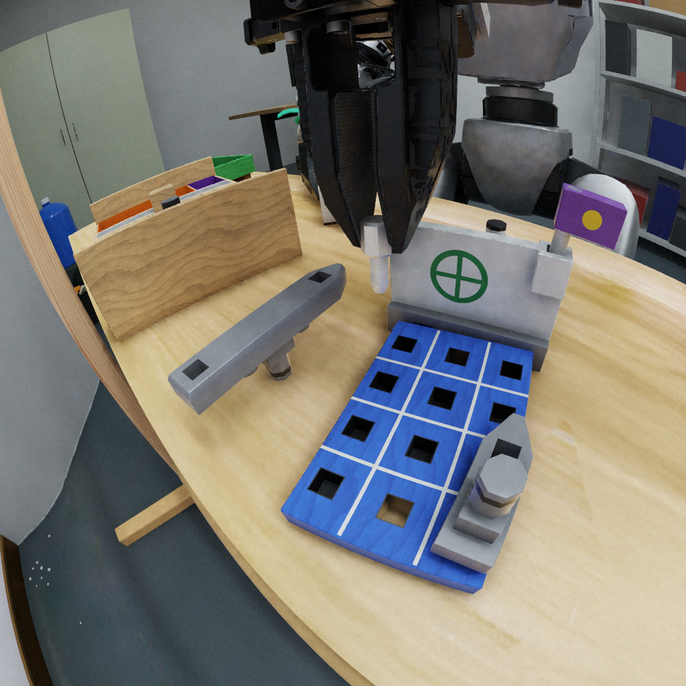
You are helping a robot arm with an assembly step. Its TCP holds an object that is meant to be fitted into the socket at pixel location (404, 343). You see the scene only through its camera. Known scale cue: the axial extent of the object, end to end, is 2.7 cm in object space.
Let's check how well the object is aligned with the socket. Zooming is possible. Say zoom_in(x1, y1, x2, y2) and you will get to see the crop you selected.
zoom_in(260, 190, 490, 420)
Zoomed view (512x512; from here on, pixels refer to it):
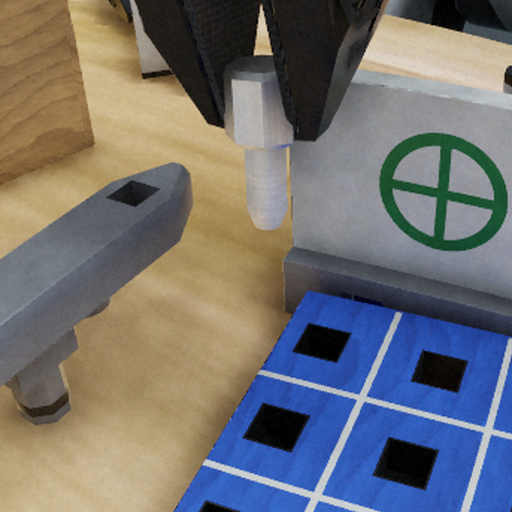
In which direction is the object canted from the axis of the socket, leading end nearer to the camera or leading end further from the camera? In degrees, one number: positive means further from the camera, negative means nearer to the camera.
-4
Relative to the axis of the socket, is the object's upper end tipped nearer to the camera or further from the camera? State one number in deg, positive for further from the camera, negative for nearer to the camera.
4
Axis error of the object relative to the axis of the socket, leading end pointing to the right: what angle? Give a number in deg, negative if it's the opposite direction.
-1
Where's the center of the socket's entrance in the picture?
(322, 342)
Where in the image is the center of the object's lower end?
(267, 225)
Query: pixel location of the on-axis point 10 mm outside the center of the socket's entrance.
(322, 299)
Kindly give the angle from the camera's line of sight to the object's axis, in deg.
62
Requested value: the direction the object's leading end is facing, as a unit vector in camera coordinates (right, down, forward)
[0.08, 0.80, 0.59]
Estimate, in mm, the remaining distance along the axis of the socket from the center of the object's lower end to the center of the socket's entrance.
25.9 mm
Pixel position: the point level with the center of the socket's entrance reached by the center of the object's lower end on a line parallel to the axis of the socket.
(274, 345)
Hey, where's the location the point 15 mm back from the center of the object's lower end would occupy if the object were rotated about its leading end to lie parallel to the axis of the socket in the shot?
(262, 142)
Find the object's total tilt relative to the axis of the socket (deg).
5
